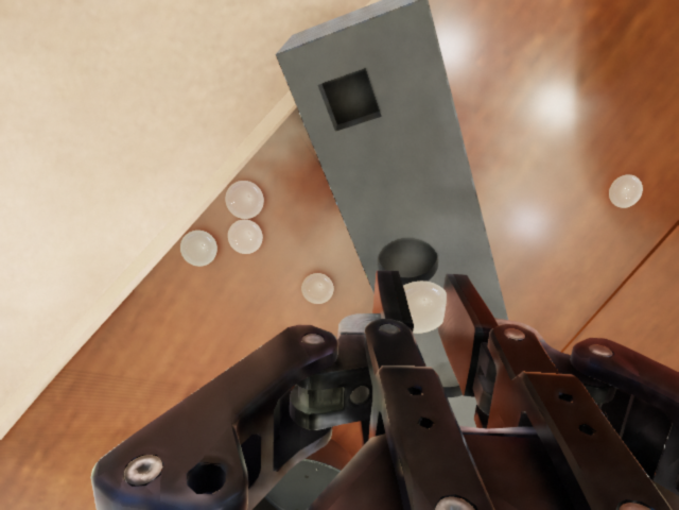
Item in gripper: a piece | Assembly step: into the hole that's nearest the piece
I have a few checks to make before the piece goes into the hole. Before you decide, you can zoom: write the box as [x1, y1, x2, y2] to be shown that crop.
[340, 200, 480, 340]
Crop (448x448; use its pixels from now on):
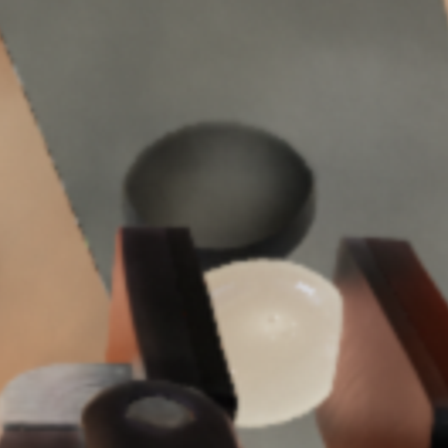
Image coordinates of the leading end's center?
(250, 315)
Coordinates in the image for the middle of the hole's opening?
(218, 203)
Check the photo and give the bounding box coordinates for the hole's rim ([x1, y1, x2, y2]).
[121, 122, 317, 278]
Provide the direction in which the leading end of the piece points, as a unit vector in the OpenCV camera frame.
[-0.01, -0.62, 0.79]
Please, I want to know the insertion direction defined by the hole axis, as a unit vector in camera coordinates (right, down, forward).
[0.10, -0.55, 0.83]
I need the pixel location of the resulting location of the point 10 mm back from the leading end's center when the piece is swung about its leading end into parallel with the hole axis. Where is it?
(252, 379)
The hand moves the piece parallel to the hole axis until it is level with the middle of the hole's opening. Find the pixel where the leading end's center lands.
(245, 186)
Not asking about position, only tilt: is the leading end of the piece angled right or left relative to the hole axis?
Left
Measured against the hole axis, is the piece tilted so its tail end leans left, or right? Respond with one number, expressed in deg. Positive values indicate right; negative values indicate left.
6
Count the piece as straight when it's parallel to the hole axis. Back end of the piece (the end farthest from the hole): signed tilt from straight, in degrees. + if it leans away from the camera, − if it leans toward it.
5°
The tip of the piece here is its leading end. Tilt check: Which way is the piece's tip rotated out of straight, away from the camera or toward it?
The tip is rotated 5° toward the camera.
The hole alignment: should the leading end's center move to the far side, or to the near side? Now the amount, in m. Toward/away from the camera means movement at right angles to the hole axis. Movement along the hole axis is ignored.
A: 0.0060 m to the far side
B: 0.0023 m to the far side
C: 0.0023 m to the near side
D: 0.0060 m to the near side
B
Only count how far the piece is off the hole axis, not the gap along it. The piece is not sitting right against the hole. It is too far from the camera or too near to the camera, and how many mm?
Too near to the camera, by 2.3 mm.
